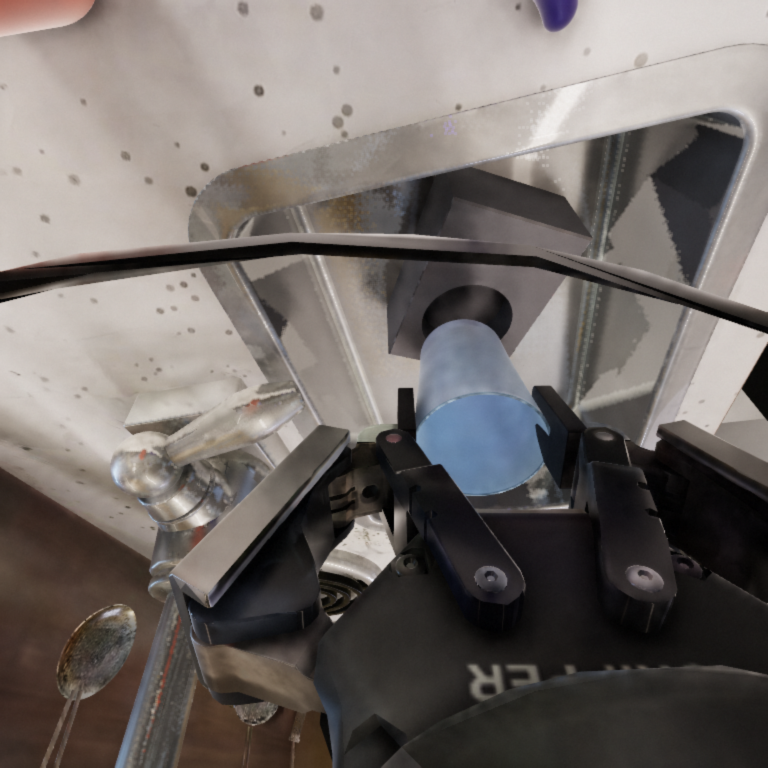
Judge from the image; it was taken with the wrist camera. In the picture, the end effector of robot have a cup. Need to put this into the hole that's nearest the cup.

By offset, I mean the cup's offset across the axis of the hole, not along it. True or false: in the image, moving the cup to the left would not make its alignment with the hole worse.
False

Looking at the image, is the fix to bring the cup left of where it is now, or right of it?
The fix is to bring it right.

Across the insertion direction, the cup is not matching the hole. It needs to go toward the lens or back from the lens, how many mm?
Toward the lens, 9.3 mm.

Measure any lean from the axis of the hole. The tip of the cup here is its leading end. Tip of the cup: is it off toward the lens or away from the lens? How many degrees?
Away from the lens, 14°
